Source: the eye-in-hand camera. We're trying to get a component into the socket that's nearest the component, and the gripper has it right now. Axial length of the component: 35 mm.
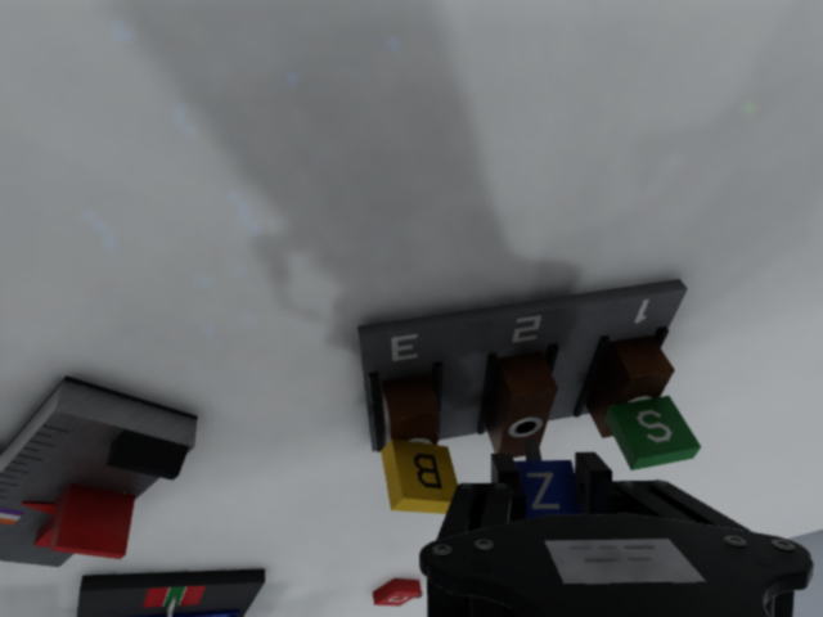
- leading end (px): [530, 440]
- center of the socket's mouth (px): [525, 427]
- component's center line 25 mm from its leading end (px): [541, 501]
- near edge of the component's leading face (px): [529, 437]
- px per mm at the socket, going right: 2.5
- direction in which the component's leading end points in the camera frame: [-0.01, -0.71, 0.71]
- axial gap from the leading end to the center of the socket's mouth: 5 mm
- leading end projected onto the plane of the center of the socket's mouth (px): [526, 429]
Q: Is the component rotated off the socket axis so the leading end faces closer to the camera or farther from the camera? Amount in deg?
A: farther, 4.3°
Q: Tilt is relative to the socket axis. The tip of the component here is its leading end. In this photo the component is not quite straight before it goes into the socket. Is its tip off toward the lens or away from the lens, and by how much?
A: Away from the lens, 4.3°
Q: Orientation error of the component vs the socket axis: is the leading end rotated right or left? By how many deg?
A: right, 9.3°
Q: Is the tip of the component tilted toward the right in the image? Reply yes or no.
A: yes
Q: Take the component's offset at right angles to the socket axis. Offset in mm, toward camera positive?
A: -2 mm
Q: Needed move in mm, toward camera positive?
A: 2 mm
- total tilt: 10.3°
